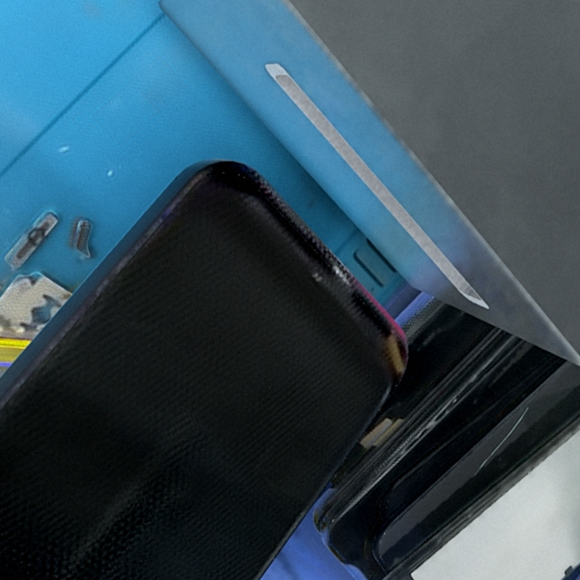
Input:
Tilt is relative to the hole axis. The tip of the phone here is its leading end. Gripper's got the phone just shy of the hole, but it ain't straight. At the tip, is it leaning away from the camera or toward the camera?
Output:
Away

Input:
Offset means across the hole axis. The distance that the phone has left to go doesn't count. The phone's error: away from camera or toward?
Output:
Toward the camera.

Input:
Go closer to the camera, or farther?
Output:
Farther.

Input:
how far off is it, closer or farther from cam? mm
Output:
closer, 9.3 mm

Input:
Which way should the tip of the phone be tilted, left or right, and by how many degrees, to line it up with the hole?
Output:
Right, 5 degrees

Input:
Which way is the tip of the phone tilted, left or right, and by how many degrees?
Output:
Left, 5 degrees

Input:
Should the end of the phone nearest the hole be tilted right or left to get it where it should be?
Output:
right
